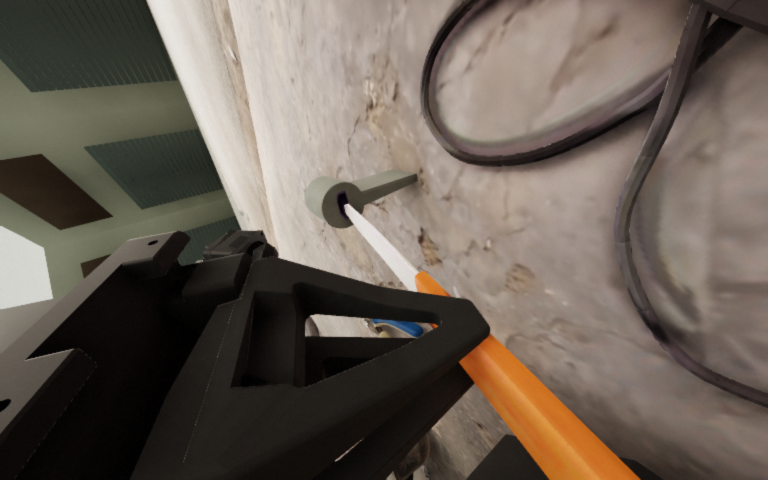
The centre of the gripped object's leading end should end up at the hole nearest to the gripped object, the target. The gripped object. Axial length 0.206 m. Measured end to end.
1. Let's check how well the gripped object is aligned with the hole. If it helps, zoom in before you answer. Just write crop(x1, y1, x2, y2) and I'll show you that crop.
crop(300, 150, 400, 250)
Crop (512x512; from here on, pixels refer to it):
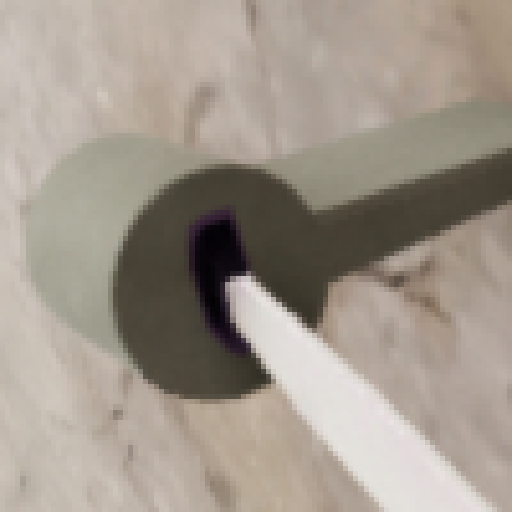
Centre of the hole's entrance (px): [226, 287]
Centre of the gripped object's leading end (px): [233, 301]
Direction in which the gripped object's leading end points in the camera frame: [-0.43, -0.45, 0.78]
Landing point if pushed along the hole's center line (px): [224, 296]

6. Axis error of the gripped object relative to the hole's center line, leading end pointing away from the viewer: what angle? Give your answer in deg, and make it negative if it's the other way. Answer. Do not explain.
+3

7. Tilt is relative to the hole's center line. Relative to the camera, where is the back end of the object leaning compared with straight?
Toward the camera
